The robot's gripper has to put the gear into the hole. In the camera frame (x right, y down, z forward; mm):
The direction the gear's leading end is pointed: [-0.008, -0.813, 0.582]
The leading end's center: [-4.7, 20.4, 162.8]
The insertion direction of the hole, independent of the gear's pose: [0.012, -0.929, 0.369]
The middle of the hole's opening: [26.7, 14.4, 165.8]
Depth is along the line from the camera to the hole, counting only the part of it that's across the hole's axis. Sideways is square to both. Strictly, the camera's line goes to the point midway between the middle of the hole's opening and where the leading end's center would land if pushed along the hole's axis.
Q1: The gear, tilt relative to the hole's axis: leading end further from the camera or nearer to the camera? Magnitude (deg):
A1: 14° further

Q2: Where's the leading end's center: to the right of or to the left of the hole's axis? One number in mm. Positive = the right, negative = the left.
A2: -31.2

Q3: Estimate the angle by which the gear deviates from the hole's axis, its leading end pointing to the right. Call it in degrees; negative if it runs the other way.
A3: -2

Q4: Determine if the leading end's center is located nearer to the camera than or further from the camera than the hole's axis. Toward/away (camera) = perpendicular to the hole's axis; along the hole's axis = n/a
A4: Nearer
